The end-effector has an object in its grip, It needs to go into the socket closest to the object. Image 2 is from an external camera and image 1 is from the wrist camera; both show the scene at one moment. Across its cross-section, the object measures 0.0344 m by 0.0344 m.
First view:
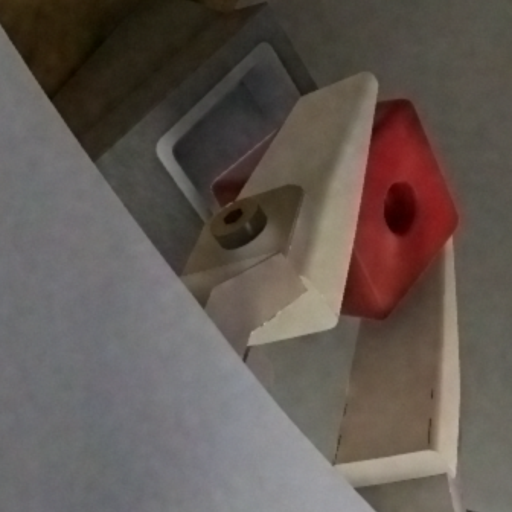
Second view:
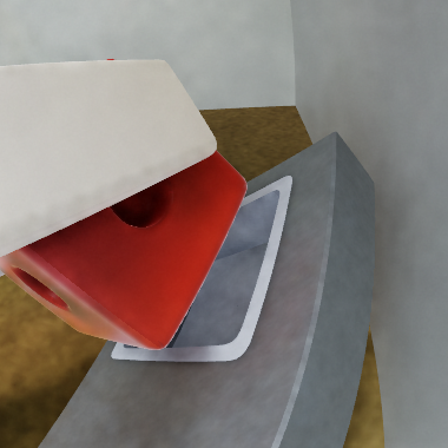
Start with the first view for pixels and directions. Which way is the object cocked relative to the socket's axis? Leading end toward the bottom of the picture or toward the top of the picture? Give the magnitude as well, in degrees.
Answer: 0°
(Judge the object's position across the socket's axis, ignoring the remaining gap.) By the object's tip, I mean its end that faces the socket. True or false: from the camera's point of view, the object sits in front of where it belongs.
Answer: True
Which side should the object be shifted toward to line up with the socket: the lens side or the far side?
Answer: the far side
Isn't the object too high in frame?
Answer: No
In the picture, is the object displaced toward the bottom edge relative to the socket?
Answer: Yes
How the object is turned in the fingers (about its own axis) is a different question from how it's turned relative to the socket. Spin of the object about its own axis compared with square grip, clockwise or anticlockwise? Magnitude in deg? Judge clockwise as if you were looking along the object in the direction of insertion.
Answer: 8° clockwise
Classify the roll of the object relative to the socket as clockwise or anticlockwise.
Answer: clockwise
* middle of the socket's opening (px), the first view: (259, 160)
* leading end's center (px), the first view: (284, 205)
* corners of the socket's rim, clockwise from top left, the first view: (168, 149), (265, 54), (334, 168), (253, 269)
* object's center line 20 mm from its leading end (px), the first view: (348, 207)
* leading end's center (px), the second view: (162, 270)
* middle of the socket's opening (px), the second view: (200, 274)
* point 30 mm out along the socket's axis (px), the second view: (103, 191)
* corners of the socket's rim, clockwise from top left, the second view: (179, 235), (281, 186), (235, 343), (120, 348)
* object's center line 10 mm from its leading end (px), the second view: (125, 239)
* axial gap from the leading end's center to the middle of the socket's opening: 12.5 mm
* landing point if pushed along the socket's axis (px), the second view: (204, 304)
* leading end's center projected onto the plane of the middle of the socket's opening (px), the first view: (250, 203)
